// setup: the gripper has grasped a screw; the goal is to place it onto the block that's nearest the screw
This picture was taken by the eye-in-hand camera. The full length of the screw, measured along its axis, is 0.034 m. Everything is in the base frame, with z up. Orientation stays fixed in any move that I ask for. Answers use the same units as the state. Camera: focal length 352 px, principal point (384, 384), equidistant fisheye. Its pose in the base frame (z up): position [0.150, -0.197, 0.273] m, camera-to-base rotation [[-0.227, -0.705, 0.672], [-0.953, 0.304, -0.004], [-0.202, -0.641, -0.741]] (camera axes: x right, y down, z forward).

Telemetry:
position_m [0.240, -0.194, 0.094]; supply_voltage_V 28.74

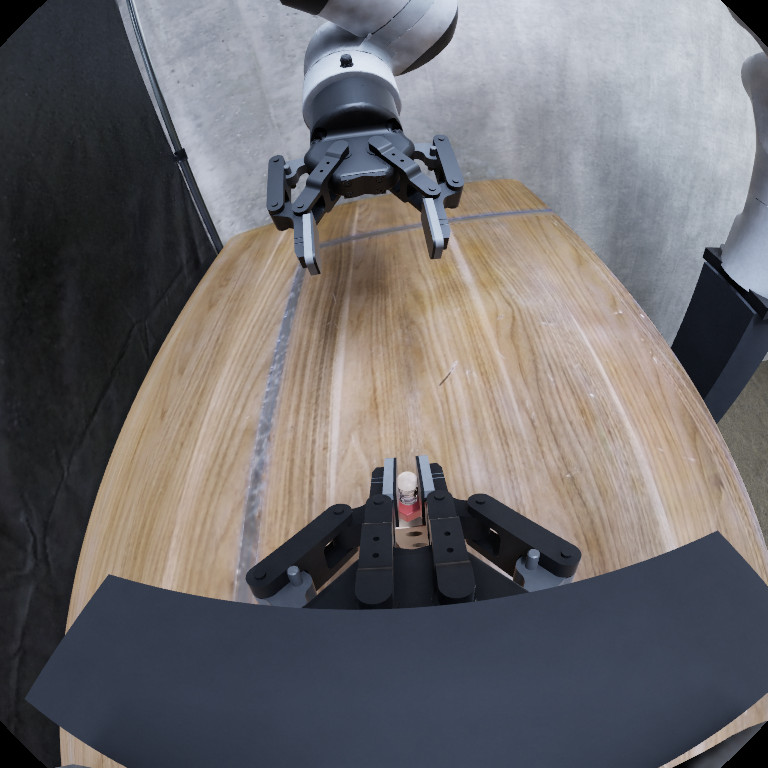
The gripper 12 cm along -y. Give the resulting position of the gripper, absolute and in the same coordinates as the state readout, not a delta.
[0.240, -0.314, 0.094]
